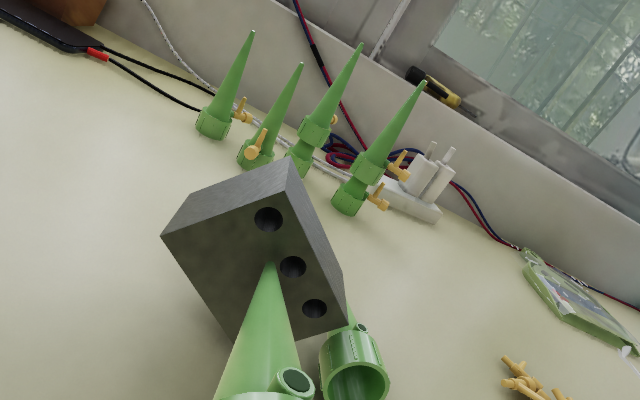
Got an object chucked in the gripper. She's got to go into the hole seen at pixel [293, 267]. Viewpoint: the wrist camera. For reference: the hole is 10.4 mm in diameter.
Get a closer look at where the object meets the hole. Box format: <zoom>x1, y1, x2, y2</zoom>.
<zoom>190, 210, 320, 340</zoom>
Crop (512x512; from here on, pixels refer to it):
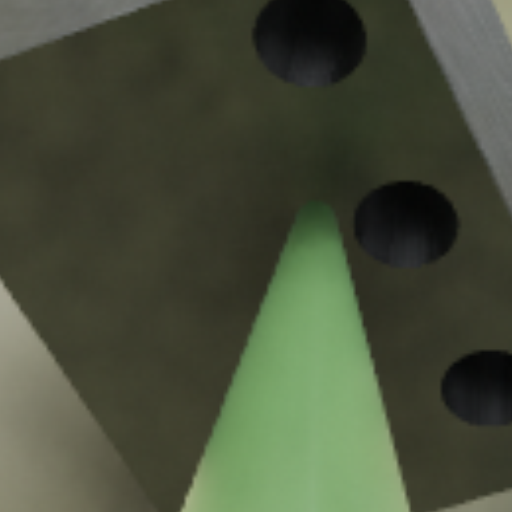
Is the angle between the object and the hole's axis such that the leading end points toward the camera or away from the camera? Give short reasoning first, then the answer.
If it were straight, the object would be seen about 36° from end-on
It's seen about 22° from end-on
Its tail end leans 36 - 22 = 14° toward the camera, so its leading end points away from the camera
Final answer: away
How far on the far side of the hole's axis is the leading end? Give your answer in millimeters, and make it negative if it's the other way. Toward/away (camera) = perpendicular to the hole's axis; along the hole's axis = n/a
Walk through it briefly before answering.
Leading end at (316, 216), hole at (406, 225)
Gap along the axis ≈ 2.3 mm
Pushed straight in, it lands at (318, 202)
Its miss has a component of 13.0 px toward the camera
Scale that way ≈ 8.39 px/mm
Offset = 13.0 / 8.39 = 1.5 mm
Final answer: -1.5
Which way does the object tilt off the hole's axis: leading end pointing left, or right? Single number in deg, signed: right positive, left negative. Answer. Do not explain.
-3
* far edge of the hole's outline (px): (400, 267)
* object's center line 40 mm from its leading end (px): (300, 439)
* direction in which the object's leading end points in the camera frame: [-0.10, -0.22, 0.97]
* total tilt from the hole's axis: 14°
